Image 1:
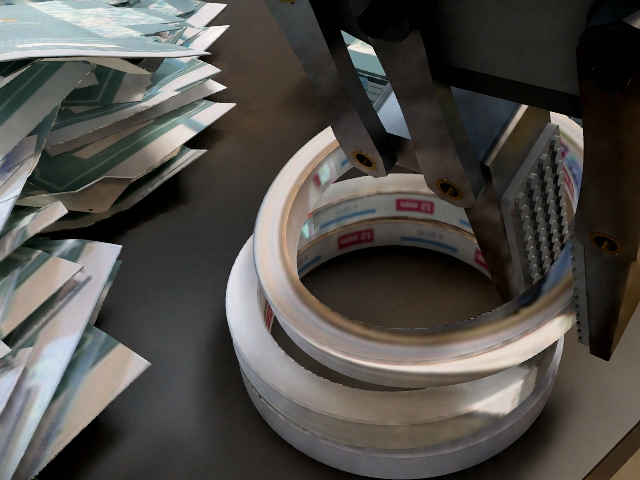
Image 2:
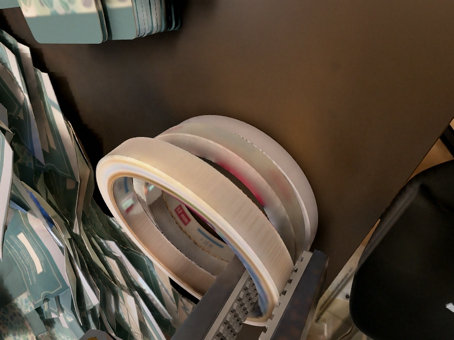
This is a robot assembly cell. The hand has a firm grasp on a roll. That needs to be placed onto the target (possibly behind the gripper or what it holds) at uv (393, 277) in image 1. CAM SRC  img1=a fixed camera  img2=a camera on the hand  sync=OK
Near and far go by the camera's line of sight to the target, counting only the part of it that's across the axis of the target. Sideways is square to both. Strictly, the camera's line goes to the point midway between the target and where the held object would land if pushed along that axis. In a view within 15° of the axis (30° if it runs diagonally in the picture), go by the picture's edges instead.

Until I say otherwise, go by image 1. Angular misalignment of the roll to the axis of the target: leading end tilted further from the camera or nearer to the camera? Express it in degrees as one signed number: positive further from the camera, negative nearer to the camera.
6.5

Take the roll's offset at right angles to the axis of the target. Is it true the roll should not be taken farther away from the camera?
Yes

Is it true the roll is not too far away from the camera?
No

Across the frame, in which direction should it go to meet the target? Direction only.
left

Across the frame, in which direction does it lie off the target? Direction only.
right

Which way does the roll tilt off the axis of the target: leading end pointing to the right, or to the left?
Right

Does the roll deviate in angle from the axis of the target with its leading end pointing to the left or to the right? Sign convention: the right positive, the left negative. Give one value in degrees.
9.2
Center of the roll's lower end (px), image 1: (430, 233)
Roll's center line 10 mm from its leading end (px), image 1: (425, 209)
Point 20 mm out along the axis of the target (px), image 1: (393, 225)
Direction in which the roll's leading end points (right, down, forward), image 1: [0.24, 0.63, 0.74]
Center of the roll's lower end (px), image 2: (196, 228)
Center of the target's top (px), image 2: (203, 223)
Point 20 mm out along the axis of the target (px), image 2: (178, 252)
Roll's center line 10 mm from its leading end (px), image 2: (181, 246)
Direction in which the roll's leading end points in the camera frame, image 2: [0.56, -0.61, 0.55]
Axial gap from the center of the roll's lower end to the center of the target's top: 12 mm
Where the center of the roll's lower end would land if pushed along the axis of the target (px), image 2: (212, 212)
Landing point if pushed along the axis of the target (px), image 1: (428, 264)

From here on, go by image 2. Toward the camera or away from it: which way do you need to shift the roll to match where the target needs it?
Away
